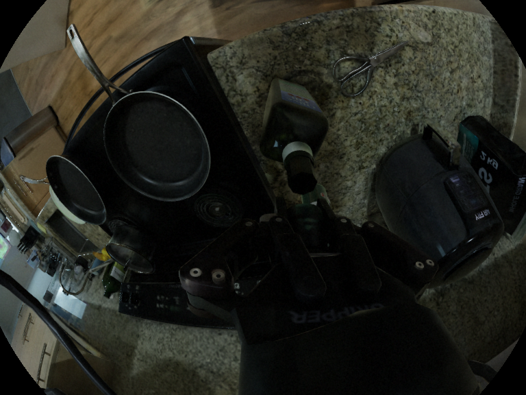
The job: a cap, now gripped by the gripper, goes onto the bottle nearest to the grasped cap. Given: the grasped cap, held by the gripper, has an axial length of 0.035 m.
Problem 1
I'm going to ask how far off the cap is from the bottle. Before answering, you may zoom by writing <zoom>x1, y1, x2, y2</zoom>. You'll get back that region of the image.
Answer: <zoom>240, 130, 380, 270</zoom>
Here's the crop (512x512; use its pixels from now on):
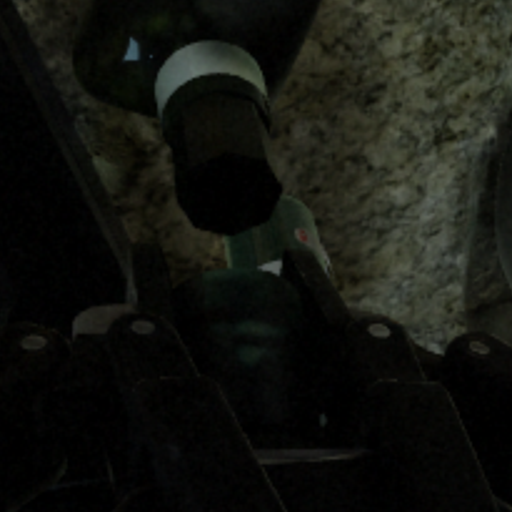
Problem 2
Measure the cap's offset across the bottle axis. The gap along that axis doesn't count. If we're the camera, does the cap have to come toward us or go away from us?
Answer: toward us
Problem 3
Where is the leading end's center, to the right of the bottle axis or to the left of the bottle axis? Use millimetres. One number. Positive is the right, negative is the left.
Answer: -3.8
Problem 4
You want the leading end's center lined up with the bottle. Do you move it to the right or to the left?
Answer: Right
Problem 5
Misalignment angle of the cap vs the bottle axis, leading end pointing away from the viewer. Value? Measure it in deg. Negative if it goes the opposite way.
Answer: -7
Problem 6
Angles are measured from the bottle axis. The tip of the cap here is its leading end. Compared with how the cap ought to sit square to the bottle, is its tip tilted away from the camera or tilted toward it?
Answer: Toward it
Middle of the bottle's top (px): (229, 196)
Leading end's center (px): (230, 312)
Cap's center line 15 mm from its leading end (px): (236, 373)
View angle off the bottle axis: 39 deg
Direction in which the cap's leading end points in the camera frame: [0.02, -0.76, 0.65]
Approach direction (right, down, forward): [0.04, -0.67, 0.74]
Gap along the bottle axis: 30.2 mm
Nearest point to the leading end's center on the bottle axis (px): (244, 287)
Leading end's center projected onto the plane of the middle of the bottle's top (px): (217, 220)
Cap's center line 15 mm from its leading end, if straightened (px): (236, 368)
